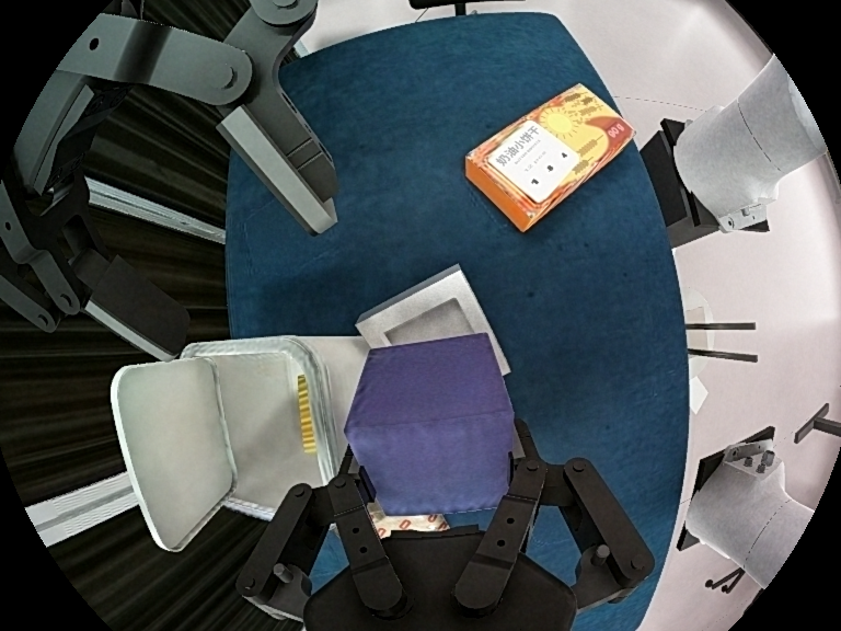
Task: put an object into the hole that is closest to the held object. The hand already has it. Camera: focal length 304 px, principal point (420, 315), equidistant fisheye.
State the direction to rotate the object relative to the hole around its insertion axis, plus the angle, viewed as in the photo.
counterclockwise, 19°
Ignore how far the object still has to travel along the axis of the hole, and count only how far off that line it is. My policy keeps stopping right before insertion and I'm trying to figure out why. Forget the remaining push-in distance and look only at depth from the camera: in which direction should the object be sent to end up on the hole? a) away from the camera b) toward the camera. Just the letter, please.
a
